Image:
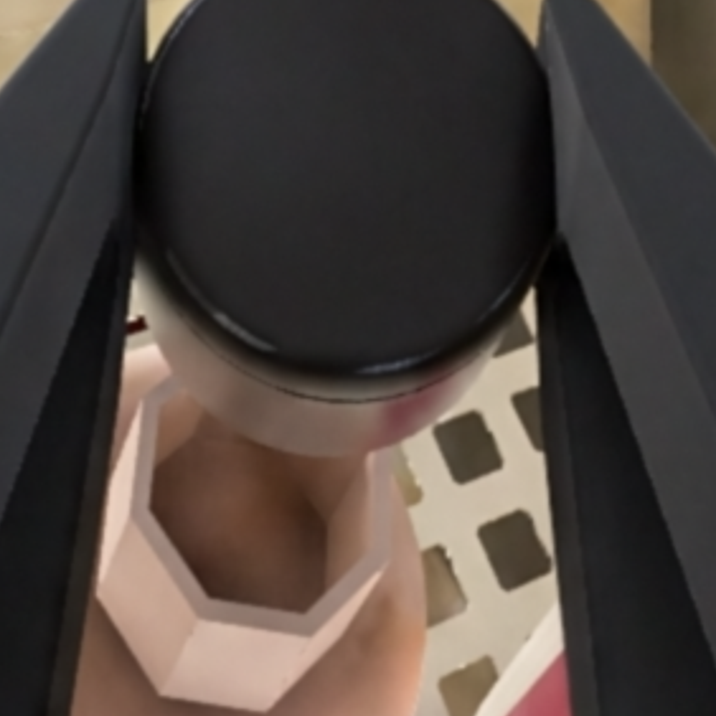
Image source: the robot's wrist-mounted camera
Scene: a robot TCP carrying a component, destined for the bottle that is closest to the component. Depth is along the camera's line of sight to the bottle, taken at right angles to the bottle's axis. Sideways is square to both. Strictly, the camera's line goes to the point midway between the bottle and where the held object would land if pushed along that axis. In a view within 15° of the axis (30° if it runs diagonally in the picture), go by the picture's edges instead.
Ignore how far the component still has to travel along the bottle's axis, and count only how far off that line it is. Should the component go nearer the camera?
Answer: Yes

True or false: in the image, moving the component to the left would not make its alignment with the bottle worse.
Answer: False

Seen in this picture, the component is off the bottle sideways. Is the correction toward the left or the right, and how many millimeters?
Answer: Toward the right, 3.5 mm

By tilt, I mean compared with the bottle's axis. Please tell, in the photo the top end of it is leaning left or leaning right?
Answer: left

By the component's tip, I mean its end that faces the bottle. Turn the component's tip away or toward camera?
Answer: toward
